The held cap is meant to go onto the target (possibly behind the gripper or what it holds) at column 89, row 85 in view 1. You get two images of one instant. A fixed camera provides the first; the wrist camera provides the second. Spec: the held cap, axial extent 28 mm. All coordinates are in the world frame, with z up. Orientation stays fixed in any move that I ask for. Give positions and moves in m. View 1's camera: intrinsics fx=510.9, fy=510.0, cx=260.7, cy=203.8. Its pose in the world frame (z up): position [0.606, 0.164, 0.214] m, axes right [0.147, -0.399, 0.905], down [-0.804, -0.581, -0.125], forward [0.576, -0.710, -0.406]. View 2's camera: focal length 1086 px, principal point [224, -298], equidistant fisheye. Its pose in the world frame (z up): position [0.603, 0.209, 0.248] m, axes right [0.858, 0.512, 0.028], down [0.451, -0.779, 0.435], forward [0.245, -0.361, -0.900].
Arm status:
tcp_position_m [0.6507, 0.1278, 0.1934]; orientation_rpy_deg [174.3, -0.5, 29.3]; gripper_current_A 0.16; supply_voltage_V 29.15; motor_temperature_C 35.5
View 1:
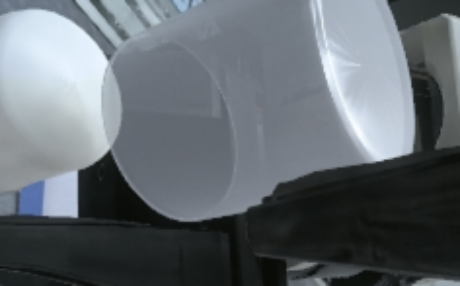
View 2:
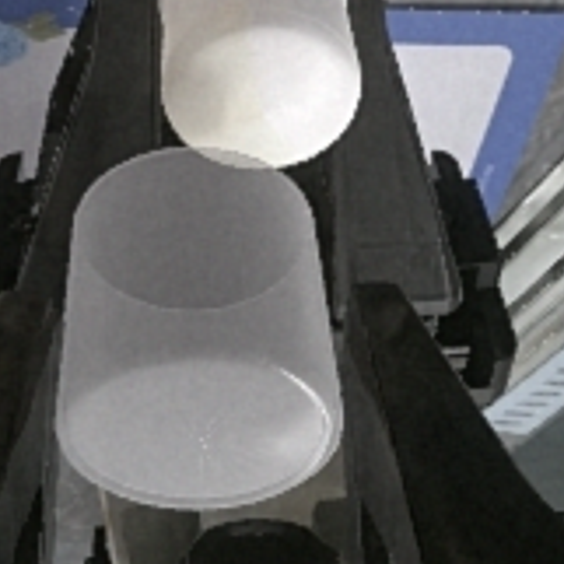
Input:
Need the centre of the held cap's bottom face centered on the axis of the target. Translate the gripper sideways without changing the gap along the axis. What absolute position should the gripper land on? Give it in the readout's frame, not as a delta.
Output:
[0.6573, 0.1335, 0.1934]
